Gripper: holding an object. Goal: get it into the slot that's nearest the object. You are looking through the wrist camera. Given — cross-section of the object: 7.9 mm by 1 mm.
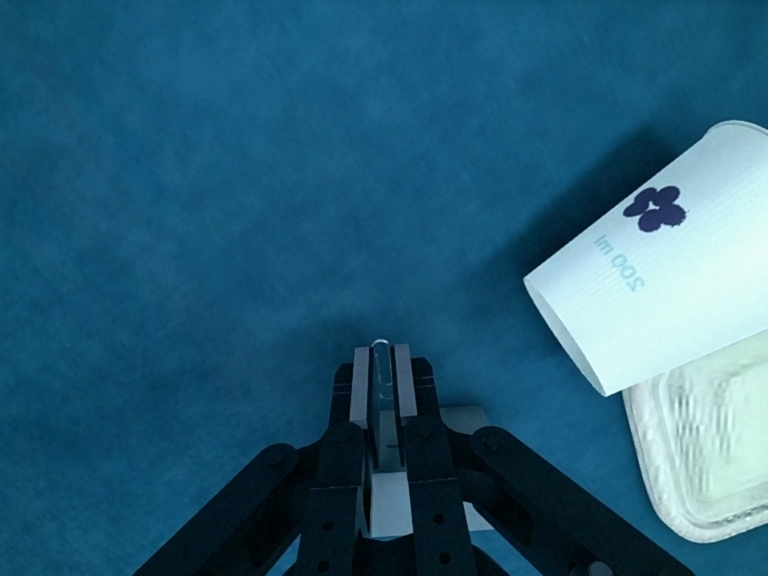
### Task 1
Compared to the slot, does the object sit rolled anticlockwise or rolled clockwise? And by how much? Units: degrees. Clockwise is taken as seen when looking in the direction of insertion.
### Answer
clockwise, 3°
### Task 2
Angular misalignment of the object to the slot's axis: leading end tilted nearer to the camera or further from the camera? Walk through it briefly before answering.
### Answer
Leading end at (388, 398)
20 mm back along its center line: (383, 358)
If it were straight, that would be at (387, 351)
The difference has a component of 5.4 px nearer to the camera
At about 1.18 px/mm, that's 5.4 / 1.18 = 4.6 mm
Its back end leans asin(4.6 / 20) = 13° that way, so its leading end points further from the camera
Final answer: further
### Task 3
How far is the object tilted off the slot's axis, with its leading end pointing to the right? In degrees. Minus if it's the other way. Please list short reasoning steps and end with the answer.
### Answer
Leading end at (388, 398)
20 mm back along its center line: (383, 358)
If it were straight, that would be at (387, 351)
The difference has a component of 4.4 px to the left
At about 2.73 px/mm, that's 4.4 / 2.73 = 1.6 mm
Its back end leans asin(1.6 / 20) = 5° that way, so its leading end points to the right
Final answer: 5
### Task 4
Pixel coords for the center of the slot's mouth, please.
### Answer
(397, 445)
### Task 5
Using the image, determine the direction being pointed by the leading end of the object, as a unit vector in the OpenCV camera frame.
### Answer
[0.10, 0.85, 0.51]
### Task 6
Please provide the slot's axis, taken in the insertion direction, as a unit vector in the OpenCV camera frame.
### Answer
[0.01, 0.95, 0.30]
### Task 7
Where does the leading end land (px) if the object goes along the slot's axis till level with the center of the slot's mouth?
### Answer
(389, 446)
